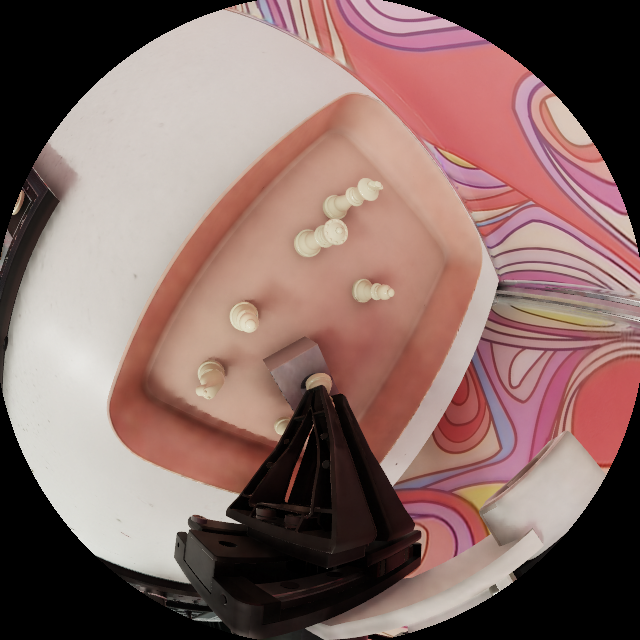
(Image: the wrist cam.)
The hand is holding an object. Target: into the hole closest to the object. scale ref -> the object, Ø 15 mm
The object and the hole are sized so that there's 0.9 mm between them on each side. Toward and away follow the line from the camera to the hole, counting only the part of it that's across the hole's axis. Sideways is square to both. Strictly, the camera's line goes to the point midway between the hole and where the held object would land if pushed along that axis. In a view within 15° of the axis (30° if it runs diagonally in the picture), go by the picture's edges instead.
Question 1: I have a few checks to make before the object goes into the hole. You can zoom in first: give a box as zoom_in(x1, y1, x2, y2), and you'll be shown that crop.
zoom_in(250, 330, 350, 430)
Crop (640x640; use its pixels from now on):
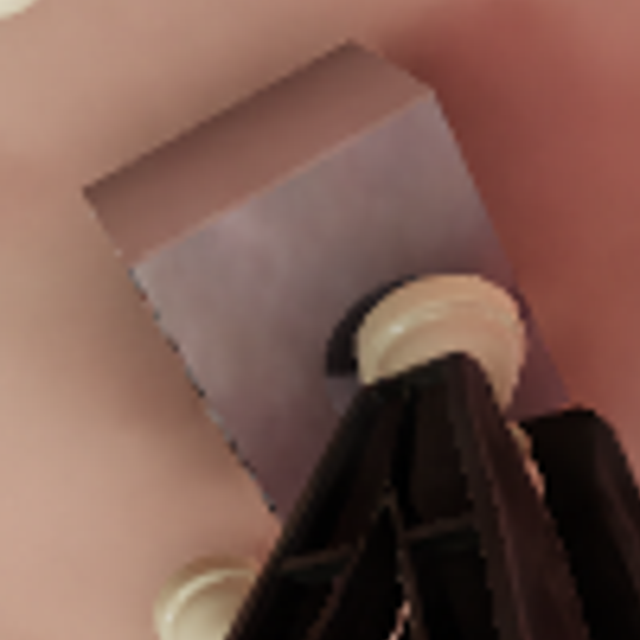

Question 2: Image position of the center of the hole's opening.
(407, 358)

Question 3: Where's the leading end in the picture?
(436, 334)

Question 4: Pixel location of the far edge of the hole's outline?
(458, 407)

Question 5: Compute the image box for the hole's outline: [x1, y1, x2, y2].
[323, 276, 487, 436]

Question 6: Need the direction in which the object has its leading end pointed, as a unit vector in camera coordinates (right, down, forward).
[-0.22, -0.48, 0.85]

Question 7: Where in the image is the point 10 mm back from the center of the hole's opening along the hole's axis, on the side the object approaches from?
(451, 403)

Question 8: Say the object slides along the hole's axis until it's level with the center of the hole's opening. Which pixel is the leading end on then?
(413, 312)

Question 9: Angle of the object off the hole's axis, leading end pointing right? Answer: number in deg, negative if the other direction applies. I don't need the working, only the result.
20

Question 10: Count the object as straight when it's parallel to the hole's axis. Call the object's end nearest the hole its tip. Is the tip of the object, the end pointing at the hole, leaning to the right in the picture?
Yes

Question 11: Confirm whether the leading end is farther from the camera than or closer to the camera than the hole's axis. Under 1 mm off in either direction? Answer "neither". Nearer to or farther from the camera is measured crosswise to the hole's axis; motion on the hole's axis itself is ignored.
Closer

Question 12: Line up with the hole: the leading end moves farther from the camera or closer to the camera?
Farther
